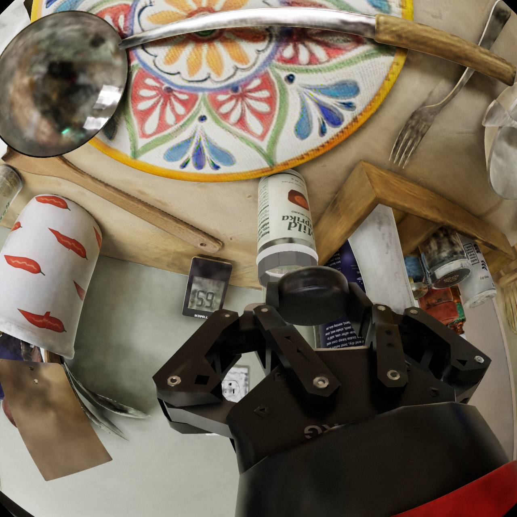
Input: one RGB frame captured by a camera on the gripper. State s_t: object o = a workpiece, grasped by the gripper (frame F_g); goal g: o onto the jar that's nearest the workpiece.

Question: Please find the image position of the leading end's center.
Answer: (311, 289)
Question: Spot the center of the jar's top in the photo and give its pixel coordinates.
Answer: (288, 279)
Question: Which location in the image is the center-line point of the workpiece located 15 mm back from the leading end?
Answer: (313, 307)
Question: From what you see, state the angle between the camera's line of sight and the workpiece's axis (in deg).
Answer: 55 deg
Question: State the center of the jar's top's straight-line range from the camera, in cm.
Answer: 18.3 cm
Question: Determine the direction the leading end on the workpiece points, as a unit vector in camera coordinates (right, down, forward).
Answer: [0.04, -0.73, 0.68]
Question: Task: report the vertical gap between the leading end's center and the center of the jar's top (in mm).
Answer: 12 mm
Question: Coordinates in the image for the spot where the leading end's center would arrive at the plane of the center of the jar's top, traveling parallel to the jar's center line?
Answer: (309, 273)
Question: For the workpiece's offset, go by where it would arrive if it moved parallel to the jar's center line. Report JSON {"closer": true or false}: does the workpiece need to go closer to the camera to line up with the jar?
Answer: {"closer": false}
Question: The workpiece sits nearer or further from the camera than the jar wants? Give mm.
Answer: Nearer, 6 mm.
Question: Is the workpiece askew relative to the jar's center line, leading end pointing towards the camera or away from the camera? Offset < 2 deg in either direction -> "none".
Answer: away
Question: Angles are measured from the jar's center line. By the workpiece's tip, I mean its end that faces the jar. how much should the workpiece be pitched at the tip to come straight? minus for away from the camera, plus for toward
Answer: +11°
